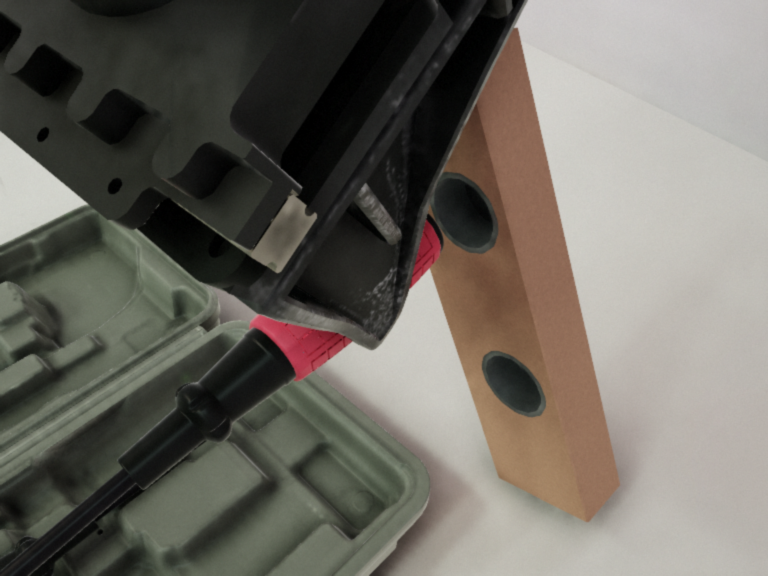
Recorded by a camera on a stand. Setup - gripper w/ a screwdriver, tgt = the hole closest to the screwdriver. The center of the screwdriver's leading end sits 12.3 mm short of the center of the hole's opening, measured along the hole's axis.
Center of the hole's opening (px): (462, 213)
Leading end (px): (423, 225)
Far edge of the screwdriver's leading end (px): (411, 234)
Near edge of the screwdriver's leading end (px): (437, 216)
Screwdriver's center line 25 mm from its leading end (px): (361, 278)
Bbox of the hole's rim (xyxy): [434, 178, 493, 248]
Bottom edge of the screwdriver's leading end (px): (442, 249)
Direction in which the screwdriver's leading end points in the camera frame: [0.69, -0.60, 0.41]
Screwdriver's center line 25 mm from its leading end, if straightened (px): (357, 269)
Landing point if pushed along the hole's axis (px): (453, 206)
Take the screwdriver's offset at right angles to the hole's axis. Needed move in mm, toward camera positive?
1.7 mm
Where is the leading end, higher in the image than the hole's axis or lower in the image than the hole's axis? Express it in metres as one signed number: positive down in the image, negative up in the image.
-0.0033
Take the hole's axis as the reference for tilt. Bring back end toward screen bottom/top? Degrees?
Toward screen top, 6°
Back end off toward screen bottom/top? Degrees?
Toward screen bottom, 6°
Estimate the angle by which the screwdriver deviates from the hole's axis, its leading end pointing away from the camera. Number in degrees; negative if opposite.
-4
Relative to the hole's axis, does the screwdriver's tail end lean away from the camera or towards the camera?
Away
